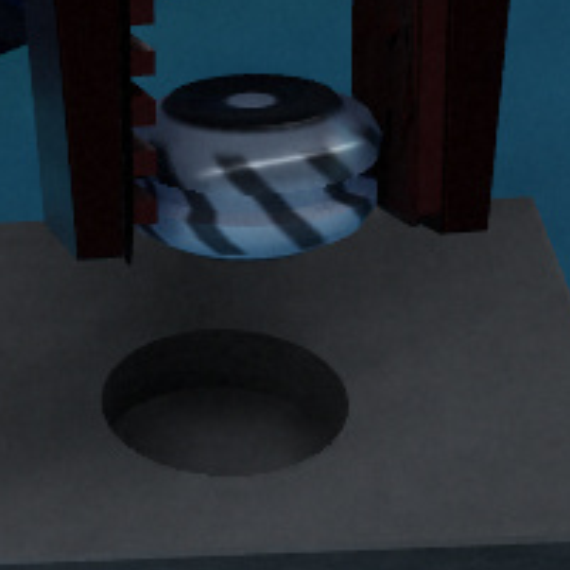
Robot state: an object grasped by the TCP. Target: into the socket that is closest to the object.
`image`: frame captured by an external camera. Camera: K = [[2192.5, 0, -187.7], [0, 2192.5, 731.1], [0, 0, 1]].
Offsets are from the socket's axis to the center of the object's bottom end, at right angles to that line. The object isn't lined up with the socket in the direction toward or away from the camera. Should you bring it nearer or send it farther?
Farther
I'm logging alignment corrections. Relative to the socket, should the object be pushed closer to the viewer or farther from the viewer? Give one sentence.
It should be pushed farther from the viewer.
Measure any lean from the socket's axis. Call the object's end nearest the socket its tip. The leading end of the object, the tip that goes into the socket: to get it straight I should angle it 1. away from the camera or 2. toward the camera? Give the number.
1
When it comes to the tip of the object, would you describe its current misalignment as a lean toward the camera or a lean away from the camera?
Toward
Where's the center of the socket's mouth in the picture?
(223, 399)
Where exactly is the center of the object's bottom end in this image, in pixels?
(246, 231)
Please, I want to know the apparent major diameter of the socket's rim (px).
247
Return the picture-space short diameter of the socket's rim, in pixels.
146
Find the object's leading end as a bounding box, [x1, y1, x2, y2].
[135, 193, 358, 272]
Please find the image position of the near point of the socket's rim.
(217, 476)
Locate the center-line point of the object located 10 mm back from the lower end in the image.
(250, 121)
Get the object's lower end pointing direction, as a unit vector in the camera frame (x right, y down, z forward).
[0.07, 0.84, 0.54]
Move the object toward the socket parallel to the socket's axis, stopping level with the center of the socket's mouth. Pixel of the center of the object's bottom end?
(231, 415)
